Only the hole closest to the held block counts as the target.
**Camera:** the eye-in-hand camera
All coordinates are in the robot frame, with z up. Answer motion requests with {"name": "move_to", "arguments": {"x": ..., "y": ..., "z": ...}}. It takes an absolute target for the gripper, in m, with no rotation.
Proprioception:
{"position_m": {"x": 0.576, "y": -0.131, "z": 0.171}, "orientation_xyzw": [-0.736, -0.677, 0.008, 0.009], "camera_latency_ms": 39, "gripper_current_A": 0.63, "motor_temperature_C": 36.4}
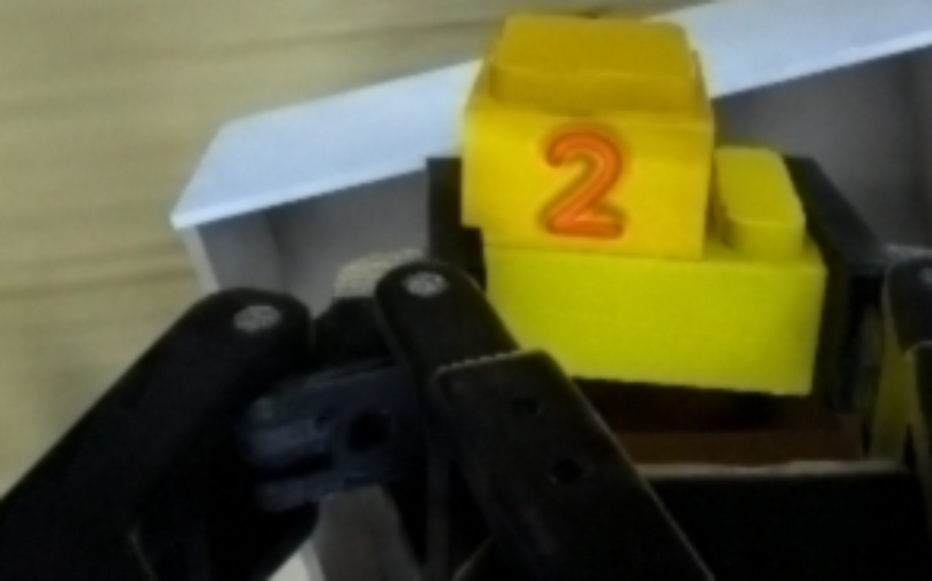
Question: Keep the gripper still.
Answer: {"name": "move_to", "arguments": {"x": 0.576, "y": -0.131, "z": 0.171}}
